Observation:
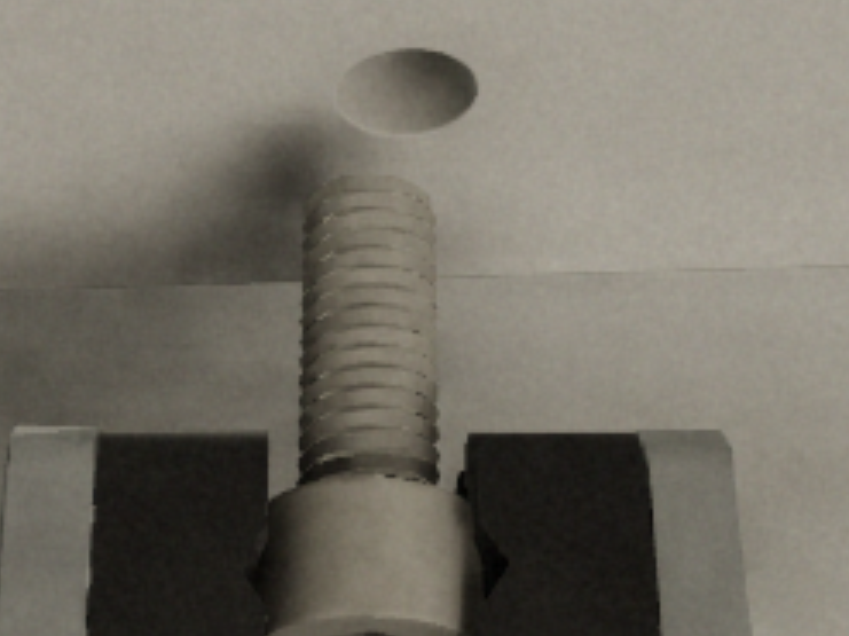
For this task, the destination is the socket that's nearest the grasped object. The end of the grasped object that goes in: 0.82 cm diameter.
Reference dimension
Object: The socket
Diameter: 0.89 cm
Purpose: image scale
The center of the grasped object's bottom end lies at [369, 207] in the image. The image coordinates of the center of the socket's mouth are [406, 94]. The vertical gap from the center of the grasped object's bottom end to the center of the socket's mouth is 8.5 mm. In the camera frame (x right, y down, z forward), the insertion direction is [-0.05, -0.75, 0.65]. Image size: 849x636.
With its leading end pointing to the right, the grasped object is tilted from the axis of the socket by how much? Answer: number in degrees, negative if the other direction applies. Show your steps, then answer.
Leading end at [369, 207]
20 mm back along its center line: [368, 513]
If it were straight, that would be at [391, 500]
The difference has a component of 24.5 px to the left
At about 17.59 px/mm, that's 24.5 / 17.59 = 1.4 mm
Its tail end leans asin(1.4 / 20) = 4° that way, so its leading end points to the right
So: 4
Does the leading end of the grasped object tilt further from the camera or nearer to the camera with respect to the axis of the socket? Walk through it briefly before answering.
Leading end at [369, 207]
20 mm back along its center line: [368, 513]
If it were straight, that would be at [391, 500]
The difference has a component of 13.5 px further from the camera
At about 8.22 px/mm, that's 13.5 / 8.22 = 1.6 mm
Its tail end leans asin(1.6 / 20) = 5° that way, so its leading end points nearer to the camera
So: Nearer
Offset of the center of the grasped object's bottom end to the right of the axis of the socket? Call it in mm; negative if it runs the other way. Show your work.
Leading end at [369, 207], socket at [406, 94]
Gap along the axis ≈ 8.5 mm
Pushed straight in, it lands at [361, 98]
Its miss has a component of 45.0 px to the left
Scale that way ≈ 15.42 px/mm
Offset = 45.0 / 15.42 = 2.9 mm
So: -2.9
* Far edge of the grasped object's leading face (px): [373, 239]
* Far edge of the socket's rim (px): [409, 136]
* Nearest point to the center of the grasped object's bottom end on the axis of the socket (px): [416, 203]
